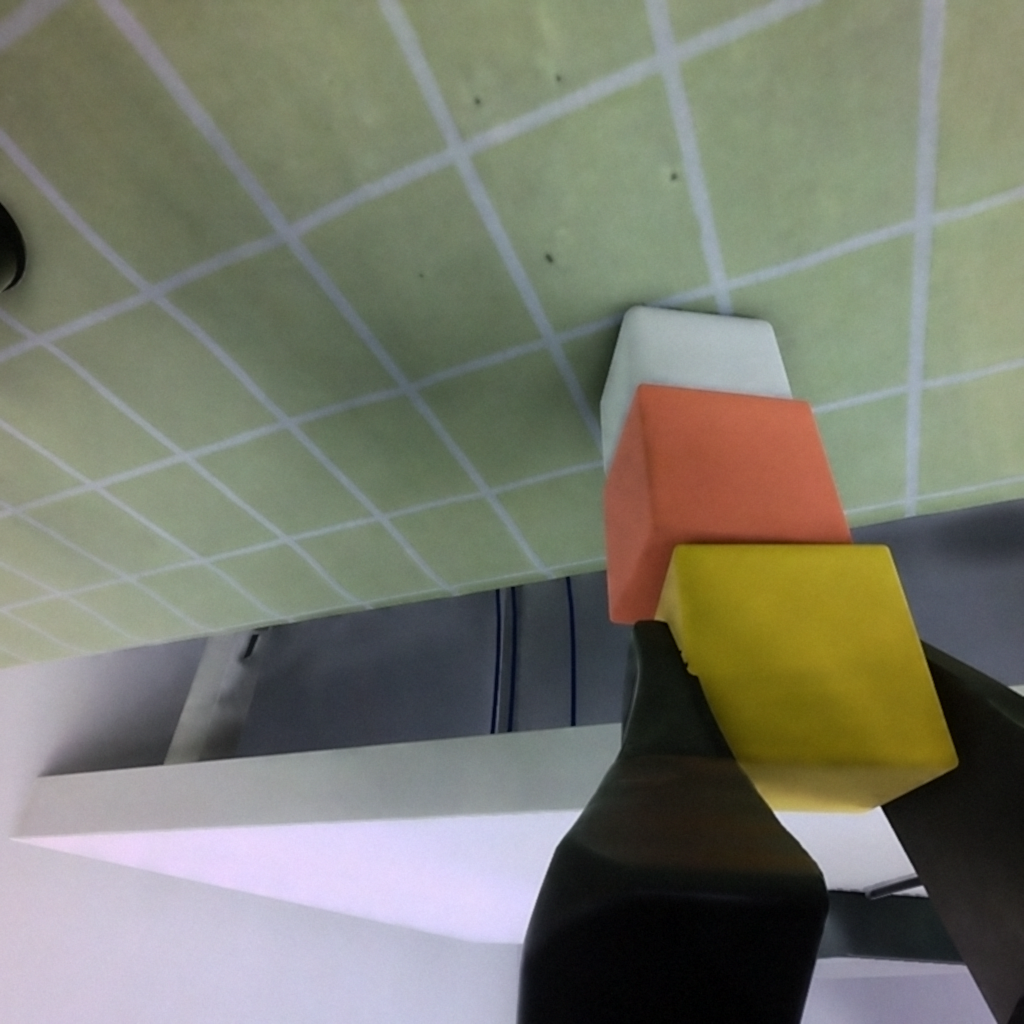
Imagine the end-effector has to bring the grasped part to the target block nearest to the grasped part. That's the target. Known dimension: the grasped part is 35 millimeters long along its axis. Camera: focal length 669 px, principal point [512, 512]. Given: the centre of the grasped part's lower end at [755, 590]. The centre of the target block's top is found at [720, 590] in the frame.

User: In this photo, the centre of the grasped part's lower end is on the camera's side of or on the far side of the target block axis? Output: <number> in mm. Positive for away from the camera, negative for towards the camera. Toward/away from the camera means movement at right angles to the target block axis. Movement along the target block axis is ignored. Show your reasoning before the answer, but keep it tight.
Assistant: Leading end at [755, 590], target block at [720, 590]
Gap along the axis ≈ 1.2 mm
Pushed straight on, it lands at [754, 584]
Its miss has a component of 1.1 px towards the camera
Scale that way ≈ 2.67 px/mm
Offset = 1.1 / 2.67 = 0.4 mm
Final answer: -0.4
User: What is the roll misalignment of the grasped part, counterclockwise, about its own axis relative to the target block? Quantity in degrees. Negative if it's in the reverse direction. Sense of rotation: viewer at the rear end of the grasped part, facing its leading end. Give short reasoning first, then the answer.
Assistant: Across its leading end, its midline runs from [660, 589] to [851, 590]
Matched to the target block, that would run from [663, 583] to [845, 597]
So it's rolled about 8° counterclockwise
Final answer: 8
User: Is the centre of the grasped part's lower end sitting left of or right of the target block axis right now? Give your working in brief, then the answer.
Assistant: Leading end at [755, 590], target block at [720, 590]
Gap along the axis ≈ 1.2 mm
Pushed straight on, it lands at [754, 584]
Its miss has a component of 34.3 px right
Scale that way ≈ 5.62 px/mm
Offset = 34.3 / 5.62 = 6.1 mm
Final answer: right
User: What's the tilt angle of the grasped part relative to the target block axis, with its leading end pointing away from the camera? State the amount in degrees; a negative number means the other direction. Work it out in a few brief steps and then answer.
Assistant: If it were straight, the grasped part would be seen about 61° from end-on
It's seen about 63° from end-on
Its rear end leans 63 - 61 = 2° away from the camera, so its leading end points towards the camera
Final answer: -2
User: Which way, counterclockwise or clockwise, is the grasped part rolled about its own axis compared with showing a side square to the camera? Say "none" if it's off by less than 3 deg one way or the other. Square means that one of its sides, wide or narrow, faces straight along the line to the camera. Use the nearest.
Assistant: clockwise
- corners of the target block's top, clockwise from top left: [653, 527], [858, 547], [772, 639], [608, 624]
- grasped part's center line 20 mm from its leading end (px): [775, 696]
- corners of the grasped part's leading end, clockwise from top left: [674, 541], [889, 542], [821, 629], [650, 627]
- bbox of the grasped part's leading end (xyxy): [650, 541, 889, 629]
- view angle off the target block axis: 61 deg
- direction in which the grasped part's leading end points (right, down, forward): [0.03, -0.83, 0.56]
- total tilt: 3 deg
